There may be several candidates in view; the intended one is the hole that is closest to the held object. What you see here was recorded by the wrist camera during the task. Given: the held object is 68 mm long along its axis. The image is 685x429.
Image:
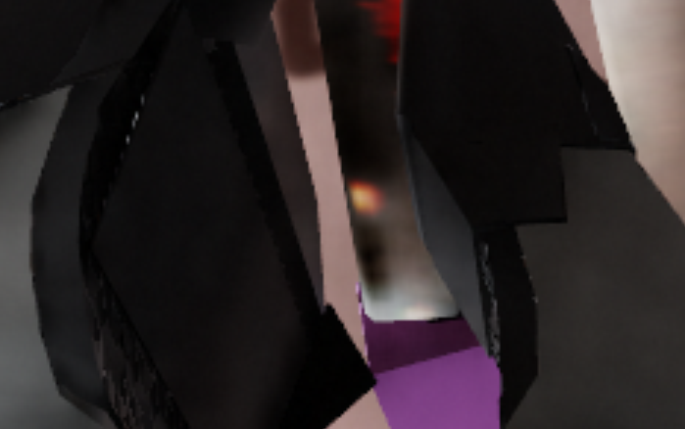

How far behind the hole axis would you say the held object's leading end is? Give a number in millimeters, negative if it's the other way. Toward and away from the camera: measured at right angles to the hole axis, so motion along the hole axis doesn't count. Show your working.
Leading end at [415, 313], hole at [465, 302]
Gap along the axis ≈ 1.8 mm
Pushed straight in, it lands at [420, 327]
Its miss has a component of 7.5 px toward the viewer
Scale that way ≈ 8.43 px/mm
Offset = 7.5 / 8.43 = 0.9 mm
Answer: -0.9
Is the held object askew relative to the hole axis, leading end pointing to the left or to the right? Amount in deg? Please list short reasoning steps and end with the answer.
Leading end at [415, 313]
30 mm back along its center line: [380, 22]
If it were straight, that would be at [315, 52]
The difference has a component of 71.8 px to the right
At about 13.23 px/mm, that's 71.8 / 13.23 = 5.4 mm
Its tail end leans asin(5.4 / 30) = 10° that way, so its leading end points to the left
Answer: Left, 10°
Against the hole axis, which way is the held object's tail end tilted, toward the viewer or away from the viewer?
Away
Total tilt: 11°
